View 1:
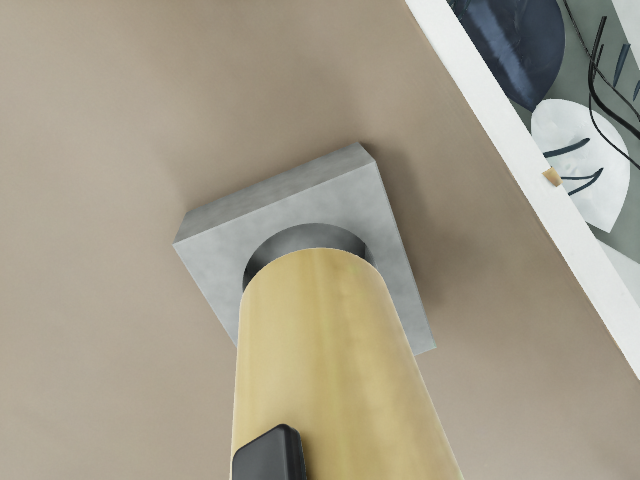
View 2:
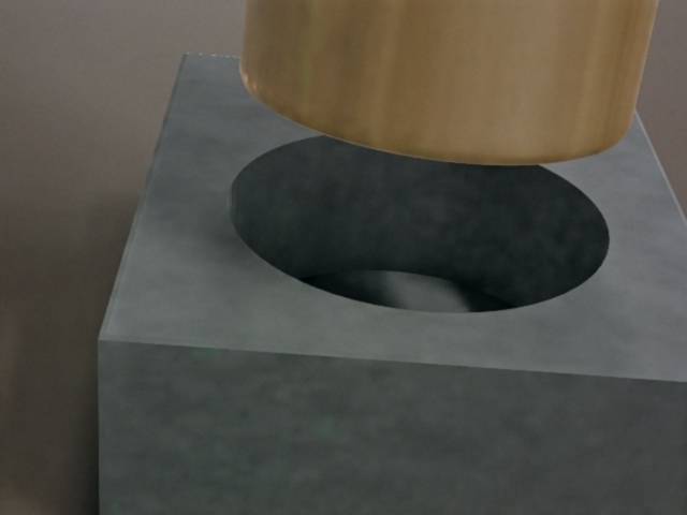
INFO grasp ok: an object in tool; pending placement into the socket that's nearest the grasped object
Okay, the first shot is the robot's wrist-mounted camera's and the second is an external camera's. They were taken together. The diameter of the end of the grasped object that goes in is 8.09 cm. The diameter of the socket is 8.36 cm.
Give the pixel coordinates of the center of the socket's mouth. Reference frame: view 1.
(312, 286)

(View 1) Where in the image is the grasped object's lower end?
(315, 307)

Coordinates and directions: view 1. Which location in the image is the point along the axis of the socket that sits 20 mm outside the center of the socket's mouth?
(315, 304)

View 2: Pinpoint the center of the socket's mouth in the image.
(417, 210)

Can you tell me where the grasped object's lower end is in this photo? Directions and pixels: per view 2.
(431, 101)

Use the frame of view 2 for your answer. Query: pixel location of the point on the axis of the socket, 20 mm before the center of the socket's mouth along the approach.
(428, 127)

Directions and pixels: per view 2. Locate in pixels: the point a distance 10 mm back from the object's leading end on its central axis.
(439, 54)

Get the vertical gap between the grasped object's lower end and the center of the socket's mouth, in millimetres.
28

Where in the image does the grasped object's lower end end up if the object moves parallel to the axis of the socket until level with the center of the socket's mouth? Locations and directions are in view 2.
(417, 218)

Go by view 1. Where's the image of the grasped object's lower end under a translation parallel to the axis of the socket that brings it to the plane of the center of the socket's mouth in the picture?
(310, 281)

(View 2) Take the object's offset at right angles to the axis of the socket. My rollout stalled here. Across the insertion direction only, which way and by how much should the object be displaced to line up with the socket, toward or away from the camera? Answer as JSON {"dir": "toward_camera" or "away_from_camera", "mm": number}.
{"dir": "away_from_camera", "mm": 4}

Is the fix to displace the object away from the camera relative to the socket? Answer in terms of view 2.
Yes

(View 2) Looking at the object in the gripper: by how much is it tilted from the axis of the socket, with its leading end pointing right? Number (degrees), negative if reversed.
-2

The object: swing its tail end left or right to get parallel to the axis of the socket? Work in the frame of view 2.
Left

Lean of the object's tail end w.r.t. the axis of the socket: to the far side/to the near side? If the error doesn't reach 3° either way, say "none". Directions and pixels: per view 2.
Far side

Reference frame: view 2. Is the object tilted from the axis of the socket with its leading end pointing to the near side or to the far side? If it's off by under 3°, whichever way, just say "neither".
Near side

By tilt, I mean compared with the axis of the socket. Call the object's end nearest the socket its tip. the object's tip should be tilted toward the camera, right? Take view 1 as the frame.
no
